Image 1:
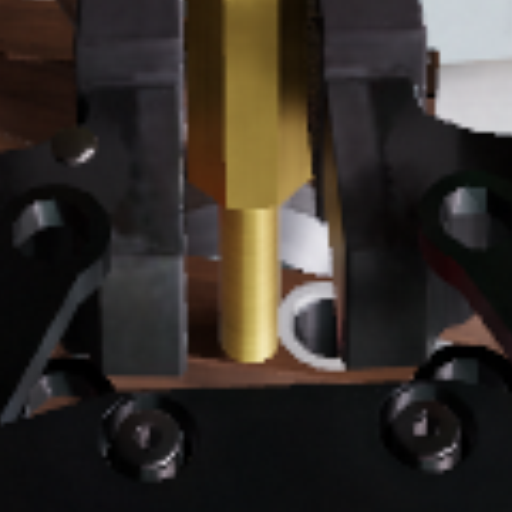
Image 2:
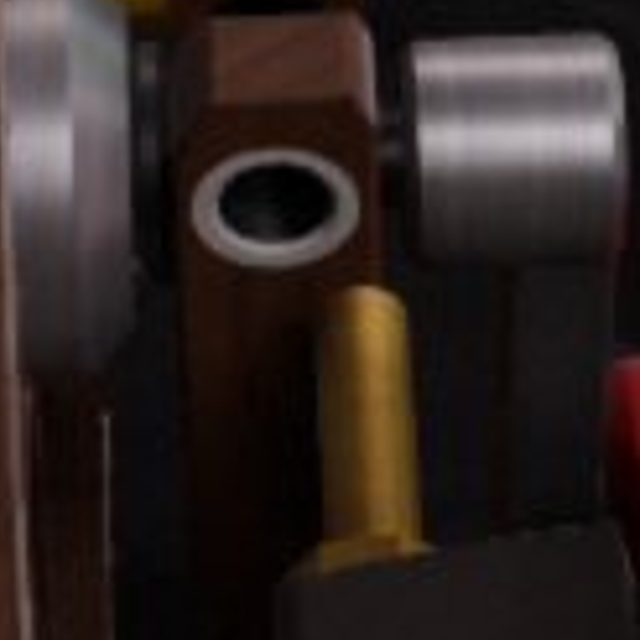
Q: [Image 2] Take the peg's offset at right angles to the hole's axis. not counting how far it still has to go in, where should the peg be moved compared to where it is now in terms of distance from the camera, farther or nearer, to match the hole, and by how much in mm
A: nearer, 6 mm

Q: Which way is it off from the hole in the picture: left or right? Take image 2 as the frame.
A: Right

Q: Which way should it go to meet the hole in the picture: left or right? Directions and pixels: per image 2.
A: Left

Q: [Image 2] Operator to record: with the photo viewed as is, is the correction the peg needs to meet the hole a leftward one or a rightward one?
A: Leftward
